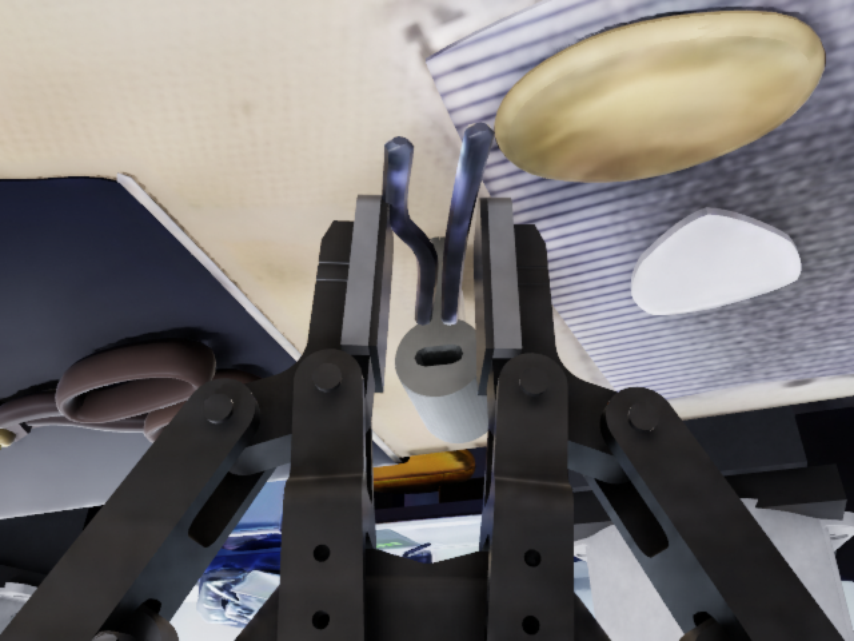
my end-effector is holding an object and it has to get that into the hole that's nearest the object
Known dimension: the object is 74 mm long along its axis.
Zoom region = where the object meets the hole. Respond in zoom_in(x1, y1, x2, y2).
zoom_in(370, 230, 550, 410)
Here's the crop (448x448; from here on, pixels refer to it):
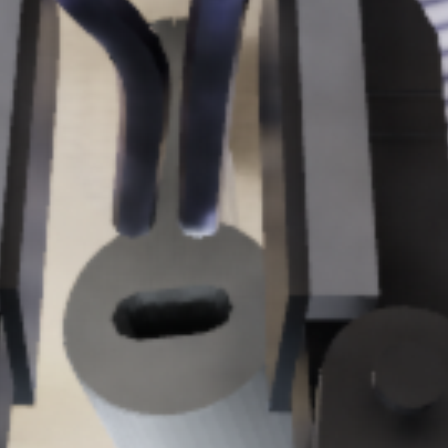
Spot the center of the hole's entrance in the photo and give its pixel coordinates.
[172, 312]
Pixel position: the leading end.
[165, 228]
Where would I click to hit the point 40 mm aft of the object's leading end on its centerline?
[189, 17]
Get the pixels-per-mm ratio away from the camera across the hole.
7.3
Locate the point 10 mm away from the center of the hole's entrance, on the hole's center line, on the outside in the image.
[154, 270]
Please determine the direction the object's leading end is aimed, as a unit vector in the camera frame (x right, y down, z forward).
[-0.04, 0.48, 0.88]
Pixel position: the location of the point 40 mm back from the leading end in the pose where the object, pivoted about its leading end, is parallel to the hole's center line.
[74, 2]
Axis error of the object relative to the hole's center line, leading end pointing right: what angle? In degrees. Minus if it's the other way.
-13
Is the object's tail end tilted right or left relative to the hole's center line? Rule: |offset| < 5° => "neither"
right
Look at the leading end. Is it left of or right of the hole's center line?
right
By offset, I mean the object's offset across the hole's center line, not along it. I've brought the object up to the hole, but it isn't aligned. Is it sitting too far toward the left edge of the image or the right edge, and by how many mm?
The right edge, 2.9 mm
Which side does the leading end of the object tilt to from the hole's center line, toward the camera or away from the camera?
away
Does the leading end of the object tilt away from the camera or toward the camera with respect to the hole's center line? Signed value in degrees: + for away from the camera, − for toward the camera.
+8
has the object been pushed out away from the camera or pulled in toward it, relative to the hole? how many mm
pushed out away from the camera, 2.4 mm
